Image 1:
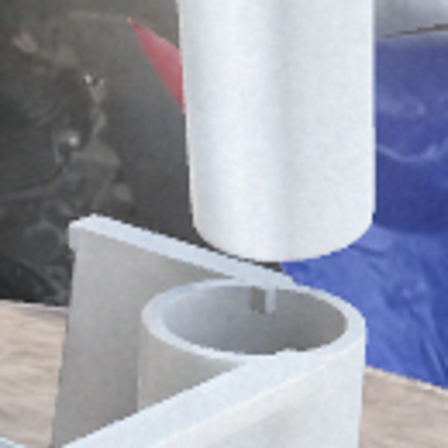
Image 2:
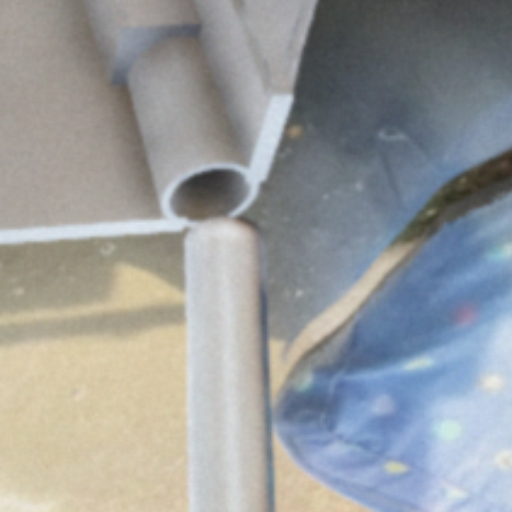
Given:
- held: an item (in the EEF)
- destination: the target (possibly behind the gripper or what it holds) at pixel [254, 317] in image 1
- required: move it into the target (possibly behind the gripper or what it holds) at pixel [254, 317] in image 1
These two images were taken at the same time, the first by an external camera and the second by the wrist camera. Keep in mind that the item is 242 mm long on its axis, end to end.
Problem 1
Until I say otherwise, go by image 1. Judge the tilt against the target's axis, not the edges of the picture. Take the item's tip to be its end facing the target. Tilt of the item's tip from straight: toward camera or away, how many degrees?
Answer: Away, 11°

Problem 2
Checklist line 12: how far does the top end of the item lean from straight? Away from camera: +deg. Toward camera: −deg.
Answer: -11°

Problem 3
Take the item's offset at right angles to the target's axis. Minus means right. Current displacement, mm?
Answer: -1.9 mm

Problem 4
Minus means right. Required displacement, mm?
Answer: 1.9 mm

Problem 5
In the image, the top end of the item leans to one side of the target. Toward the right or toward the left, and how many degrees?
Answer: Toward the left, 5°

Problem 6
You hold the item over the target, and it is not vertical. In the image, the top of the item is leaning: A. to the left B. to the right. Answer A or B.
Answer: A
